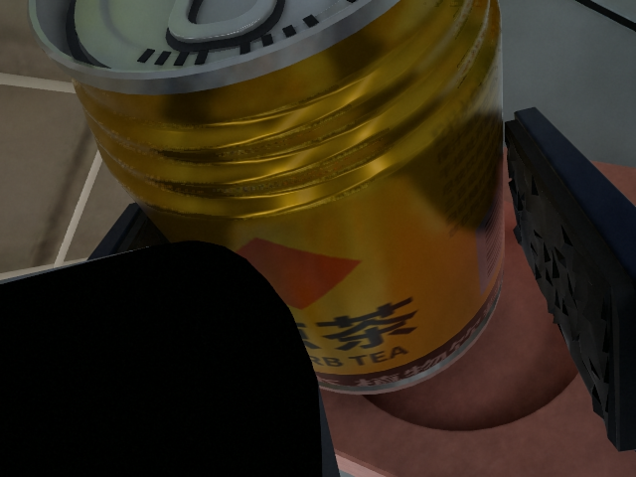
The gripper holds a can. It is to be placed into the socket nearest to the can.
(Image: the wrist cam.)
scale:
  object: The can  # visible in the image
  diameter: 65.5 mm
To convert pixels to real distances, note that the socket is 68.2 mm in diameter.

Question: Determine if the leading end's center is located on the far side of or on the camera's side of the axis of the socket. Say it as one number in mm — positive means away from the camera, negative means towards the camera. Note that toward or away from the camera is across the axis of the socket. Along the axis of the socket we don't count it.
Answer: 6.3
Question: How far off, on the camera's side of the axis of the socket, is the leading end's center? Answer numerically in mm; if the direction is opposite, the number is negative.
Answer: -6.3
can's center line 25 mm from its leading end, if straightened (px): [346, 207]
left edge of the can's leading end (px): [246, 298]
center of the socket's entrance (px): [452, 298]
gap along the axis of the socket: 13.5 mm
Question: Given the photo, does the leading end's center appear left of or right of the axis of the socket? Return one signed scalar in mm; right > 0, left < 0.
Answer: -18.7
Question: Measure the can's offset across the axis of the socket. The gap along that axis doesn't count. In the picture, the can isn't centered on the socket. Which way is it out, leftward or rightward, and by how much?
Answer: Leftward, 18.7 mm
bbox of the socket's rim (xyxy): [323, 194, 597, 430]
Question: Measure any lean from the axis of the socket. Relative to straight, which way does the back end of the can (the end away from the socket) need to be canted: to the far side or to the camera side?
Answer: Far side
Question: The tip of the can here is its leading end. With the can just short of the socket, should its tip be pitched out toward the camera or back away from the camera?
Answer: Out toward the camera
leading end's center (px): [367, 268]
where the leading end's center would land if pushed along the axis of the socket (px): [377, 294]
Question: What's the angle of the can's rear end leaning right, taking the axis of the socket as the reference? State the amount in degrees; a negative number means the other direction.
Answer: -1
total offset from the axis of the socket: 19.8 mm
